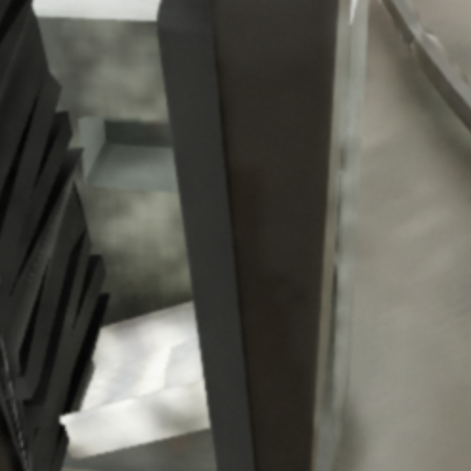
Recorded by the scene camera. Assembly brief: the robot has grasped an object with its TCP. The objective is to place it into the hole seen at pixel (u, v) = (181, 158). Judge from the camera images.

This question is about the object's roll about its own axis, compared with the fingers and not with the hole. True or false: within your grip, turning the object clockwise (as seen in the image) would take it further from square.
False
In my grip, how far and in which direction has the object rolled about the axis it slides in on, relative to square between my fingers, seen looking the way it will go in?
23° counterclockwise
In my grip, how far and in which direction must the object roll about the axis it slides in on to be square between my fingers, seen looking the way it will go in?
23° clockwise
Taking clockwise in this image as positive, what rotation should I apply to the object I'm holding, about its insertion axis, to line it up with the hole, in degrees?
+25°
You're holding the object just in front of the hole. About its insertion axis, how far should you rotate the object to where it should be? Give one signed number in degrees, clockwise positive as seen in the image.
+25°
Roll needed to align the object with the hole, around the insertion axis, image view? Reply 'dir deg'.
cw 25
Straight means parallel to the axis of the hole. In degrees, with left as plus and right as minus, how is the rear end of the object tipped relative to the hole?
-2°
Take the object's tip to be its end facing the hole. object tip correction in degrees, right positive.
2
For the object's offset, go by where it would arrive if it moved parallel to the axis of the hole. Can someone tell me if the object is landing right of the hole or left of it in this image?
It's landing right of it.
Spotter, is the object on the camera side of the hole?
No
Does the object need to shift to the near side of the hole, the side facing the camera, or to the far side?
near
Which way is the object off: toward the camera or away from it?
Away from the camera, 10.8 mm.
